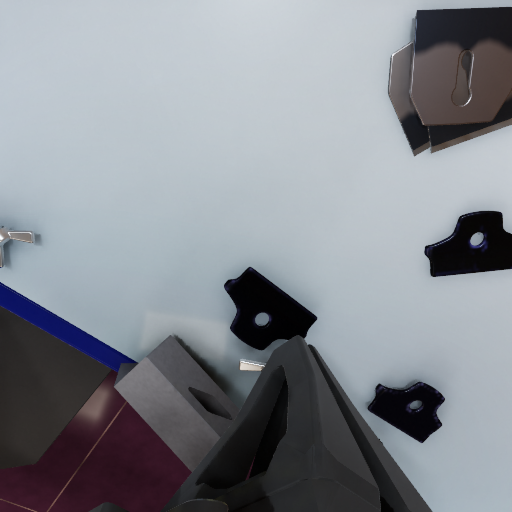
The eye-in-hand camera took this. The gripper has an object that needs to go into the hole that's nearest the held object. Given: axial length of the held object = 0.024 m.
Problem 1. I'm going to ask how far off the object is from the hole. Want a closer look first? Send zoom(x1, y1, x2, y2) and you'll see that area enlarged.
zoom(160, 350, 300, 490)
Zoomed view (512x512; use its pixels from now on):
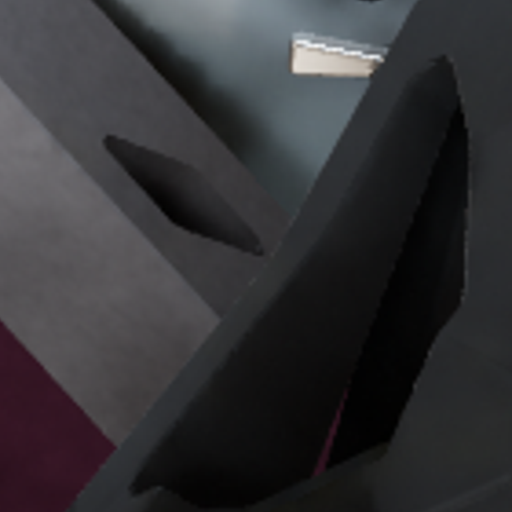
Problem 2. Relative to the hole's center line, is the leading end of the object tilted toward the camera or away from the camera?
toward
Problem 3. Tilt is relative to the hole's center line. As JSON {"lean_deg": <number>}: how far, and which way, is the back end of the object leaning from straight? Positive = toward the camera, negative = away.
{"lean_deg": -3}
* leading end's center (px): (350,117)
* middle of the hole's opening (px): (185,196)
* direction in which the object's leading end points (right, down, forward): [-0.68, 0.59, 0.42]
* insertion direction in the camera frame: [-0.65, 0.60, 0.47]
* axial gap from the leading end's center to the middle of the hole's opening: 28 mm
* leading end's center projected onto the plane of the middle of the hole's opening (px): (202,224)
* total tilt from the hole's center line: 3°
